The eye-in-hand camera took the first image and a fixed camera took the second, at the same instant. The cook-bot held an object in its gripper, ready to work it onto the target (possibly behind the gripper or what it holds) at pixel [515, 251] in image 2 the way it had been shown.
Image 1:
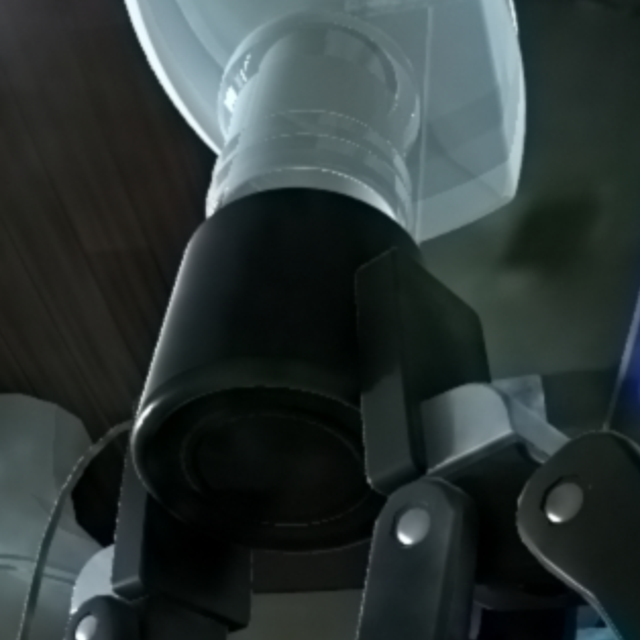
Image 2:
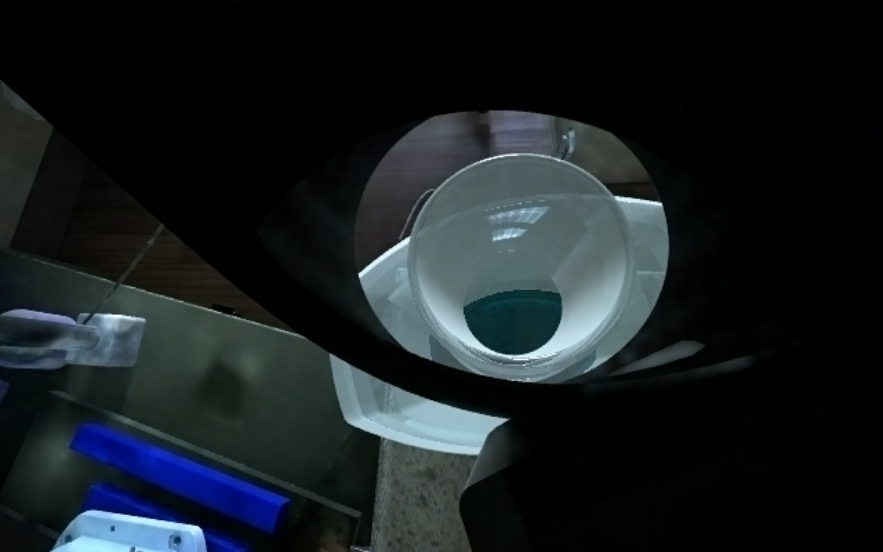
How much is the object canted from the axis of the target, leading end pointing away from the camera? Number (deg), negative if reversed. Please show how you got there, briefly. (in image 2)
Leading end at (503, 228)
20 mm back along its center line: (519, 128)
If it were straight, that would be at (500, 131)
The difference has a component of 2.3 px farther from the camera
At about 11.33 px/mm, that's 2.3 / 11.33 = 0.2 mm
Its back end leans asin(0.2 / 20) = 1° that way, so its leading end points closer to the camera
Answer: -1

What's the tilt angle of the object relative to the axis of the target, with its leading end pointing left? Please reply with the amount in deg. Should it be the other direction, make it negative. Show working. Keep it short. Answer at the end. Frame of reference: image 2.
Leading end at (503, 228)
20 mm back along its center line: (519, 128)
If it were straight, that would be at (500, 131)
The difference has a component of 19.3 px right
At about 13.27 px/mm, that's 19.3 / 13.27 = 1.5 mm
Its back end leans asin(1.5 / 20) = 4° that way, so its leading end points left
Answer: 4

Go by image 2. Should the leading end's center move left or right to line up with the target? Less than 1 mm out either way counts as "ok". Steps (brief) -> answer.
Leading end at (503, 228), target at (515, 251)
Gap along the axis ≈ 9.3 mm
Pushed straight on, it lands at (504, 251)
Its miss has a component of 11.2 px left
Scale that way ≈ 6.68 px/mm
Offset = 11.2 / 6.68 = 1.7 mm
Answer: right
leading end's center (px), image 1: (305, 285)
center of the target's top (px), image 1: (307, 241)
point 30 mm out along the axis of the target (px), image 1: (294, 373)
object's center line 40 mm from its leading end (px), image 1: (278, 471)
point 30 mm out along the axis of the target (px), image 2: (522, 124)
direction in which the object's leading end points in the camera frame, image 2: [0.10, 0.26, 0.96]
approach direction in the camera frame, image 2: [0.17, 0.25, 0.95]
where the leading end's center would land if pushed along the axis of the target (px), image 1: (309, 248)

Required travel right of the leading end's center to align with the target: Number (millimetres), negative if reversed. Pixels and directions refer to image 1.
-0.4

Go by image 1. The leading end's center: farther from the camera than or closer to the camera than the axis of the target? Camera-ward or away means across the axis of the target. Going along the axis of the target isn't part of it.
farther
